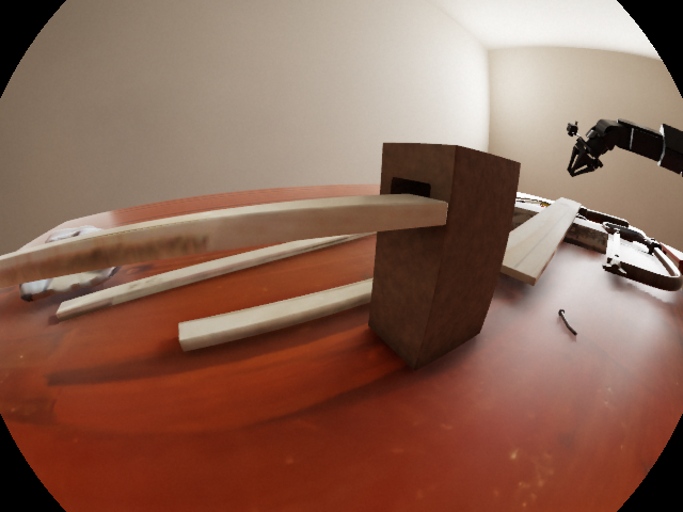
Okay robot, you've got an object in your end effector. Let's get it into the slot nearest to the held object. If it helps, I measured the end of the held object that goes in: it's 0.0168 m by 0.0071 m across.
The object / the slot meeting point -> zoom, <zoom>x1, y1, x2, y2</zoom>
<zoom>210, 40, 540, 370</zoom>
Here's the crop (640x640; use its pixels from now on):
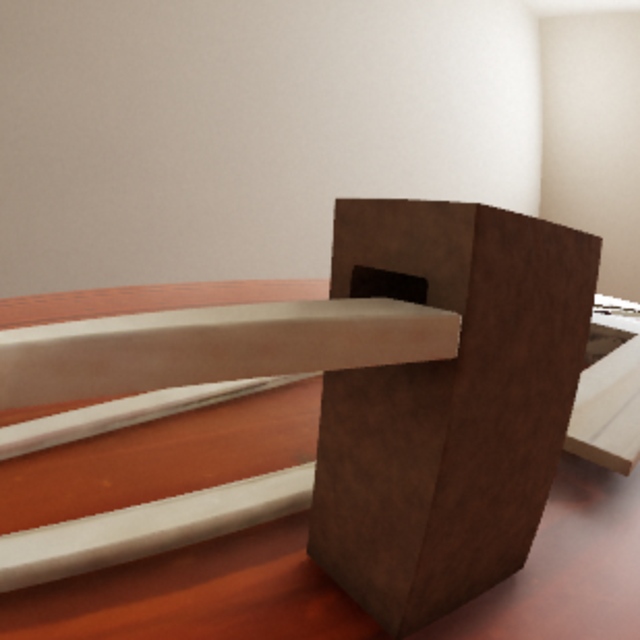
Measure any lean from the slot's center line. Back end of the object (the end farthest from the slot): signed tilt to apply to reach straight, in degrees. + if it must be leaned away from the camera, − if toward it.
-3.4°
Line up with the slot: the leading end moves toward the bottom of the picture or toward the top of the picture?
Up
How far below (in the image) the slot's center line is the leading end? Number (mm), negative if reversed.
4.7
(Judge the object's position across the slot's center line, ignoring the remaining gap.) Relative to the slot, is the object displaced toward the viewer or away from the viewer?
Toward the viewer
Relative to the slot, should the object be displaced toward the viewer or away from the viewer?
Away from the viewer
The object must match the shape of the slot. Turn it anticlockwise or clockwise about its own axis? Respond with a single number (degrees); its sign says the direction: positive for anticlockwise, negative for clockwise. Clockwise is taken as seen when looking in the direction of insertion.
-2.1
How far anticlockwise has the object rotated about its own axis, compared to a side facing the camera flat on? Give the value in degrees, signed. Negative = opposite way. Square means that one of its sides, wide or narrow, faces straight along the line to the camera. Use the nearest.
-11.9
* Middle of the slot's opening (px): (385, 296)
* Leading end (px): (421, 325)
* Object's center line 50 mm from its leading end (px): (61, 351)
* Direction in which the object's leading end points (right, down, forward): [0.91, -0.13, 0.40]
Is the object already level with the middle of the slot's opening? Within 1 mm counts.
Yes
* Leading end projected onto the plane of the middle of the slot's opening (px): (423, 325)
